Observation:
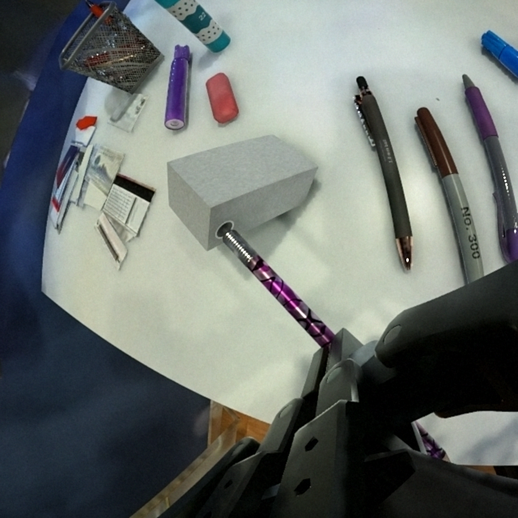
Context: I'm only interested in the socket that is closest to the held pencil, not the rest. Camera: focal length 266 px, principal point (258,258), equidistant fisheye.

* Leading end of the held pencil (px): (228,235)
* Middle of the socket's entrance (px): (224,229)
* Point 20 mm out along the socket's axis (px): (249,256)
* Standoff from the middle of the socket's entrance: 6 mm
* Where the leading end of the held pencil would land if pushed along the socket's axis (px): (221,227)
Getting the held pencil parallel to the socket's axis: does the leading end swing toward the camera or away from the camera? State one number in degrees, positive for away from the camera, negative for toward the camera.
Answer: 0
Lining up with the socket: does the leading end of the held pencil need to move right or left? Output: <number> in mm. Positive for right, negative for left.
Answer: 0
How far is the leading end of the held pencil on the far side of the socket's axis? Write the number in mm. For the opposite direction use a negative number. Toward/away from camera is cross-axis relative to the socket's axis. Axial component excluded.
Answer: -4
